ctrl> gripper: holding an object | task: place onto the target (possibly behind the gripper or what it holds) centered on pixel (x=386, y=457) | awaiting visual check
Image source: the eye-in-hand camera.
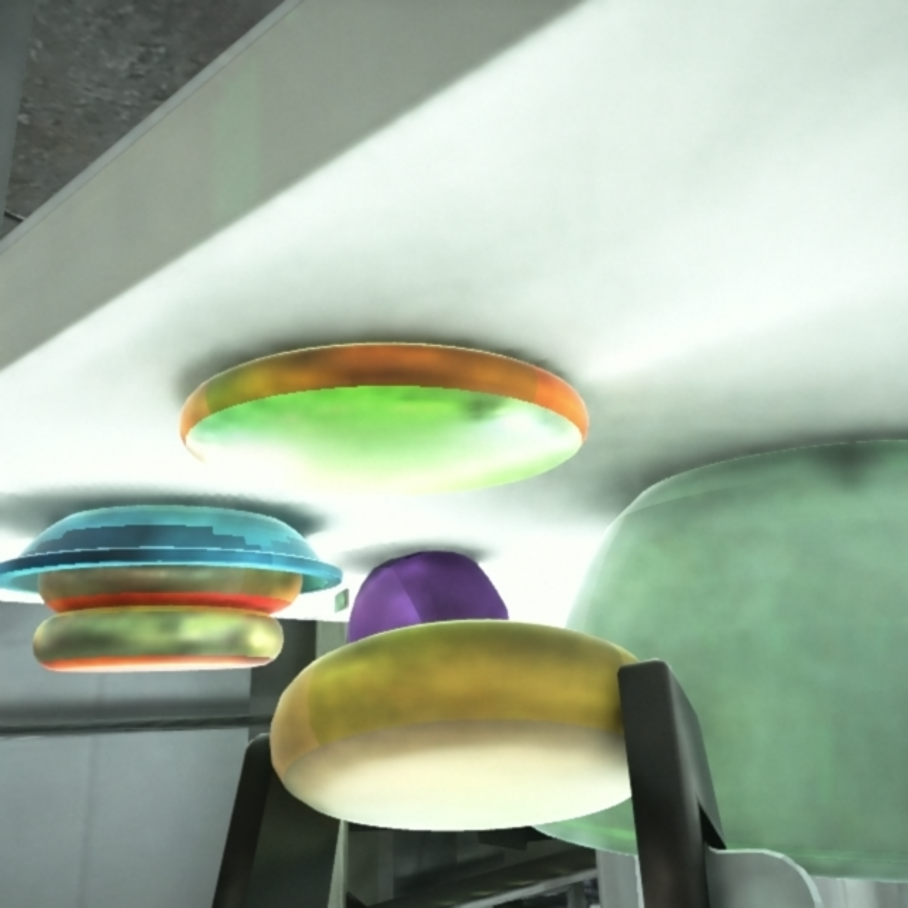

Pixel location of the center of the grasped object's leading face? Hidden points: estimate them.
(468, 680)

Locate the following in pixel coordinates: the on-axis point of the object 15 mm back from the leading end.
(472, 770)

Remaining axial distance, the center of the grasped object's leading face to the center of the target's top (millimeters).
39.7 mm

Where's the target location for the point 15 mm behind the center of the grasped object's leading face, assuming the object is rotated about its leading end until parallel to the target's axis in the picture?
(471, 774)

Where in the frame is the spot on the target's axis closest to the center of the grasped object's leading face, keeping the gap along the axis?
(388, 682)

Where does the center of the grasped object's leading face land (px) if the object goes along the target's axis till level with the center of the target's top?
(461, 455)

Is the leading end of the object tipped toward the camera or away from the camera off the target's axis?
away

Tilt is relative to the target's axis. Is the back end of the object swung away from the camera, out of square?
No

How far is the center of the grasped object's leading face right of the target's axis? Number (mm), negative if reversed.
13.5

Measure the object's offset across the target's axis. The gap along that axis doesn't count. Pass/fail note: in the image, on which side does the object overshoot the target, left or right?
Right
